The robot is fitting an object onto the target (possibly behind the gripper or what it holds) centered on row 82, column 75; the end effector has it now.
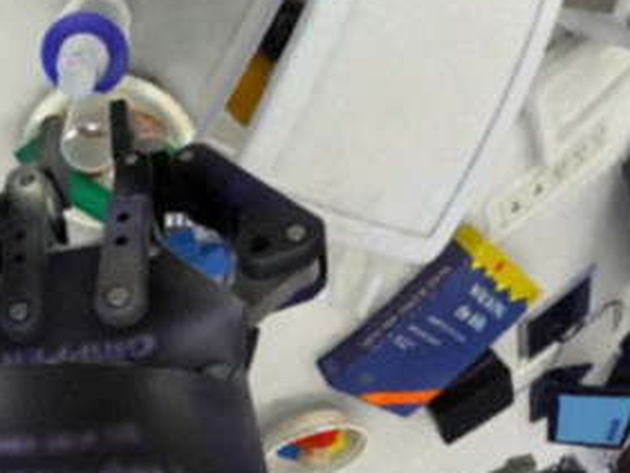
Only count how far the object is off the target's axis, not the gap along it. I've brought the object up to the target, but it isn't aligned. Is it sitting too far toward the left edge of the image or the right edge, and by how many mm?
The right edge, 12.6 mm
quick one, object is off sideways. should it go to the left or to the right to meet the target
to the left
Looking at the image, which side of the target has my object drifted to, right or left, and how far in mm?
Right, 12.6 mm
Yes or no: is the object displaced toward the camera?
No
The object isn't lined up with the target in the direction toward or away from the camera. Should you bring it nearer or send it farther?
Nearer
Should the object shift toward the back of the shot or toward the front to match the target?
Toward the front
